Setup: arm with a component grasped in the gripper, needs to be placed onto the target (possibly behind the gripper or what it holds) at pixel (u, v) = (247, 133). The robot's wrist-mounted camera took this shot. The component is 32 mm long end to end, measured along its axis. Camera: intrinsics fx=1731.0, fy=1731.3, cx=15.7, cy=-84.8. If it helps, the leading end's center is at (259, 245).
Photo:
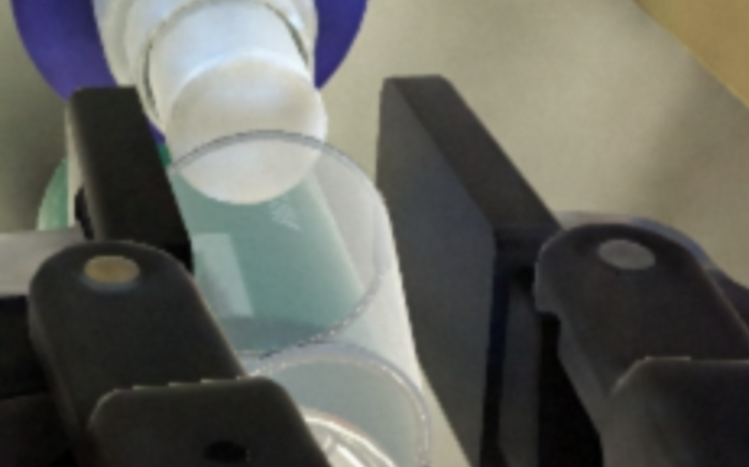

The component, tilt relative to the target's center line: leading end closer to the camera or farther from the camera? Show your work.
If it were straight, the component would be seen about 29° from end-on
It's seen about 32° from end-on
Its rear end leans 32 - 29 = 3° farther from the camera, so its leading end points closer to the camera
=> closer
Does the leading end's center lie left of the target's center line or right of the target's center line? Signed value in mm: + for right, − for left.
-2.7
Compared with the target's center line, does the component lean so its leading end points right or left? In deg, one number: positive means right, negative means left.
1
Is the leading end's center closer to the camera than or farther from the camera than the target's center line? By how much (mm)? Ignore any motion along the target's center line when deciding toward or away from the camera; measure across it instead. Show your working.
Leading end at (259, 245), target at (247, 133)
Gap along the axis ≈ 20.1 mm
Pushed straight on, it lands at (230, 159)
Its miss has a component of 19.0 px farther from the camera
Scale that way ≈ 8.35 px/mm
Offset = 19.0 / 8.35 = 2.3 mm
=> farther, 2.3 mm
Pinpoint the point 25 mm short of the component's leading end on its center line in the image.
(304, 398)
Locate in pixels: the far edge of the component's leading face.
(296, 351)
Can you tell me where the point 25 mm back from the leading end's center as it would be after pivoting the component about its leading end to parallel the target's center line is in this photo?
(305, 385)
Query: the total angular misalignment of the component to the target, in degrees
3 degrees
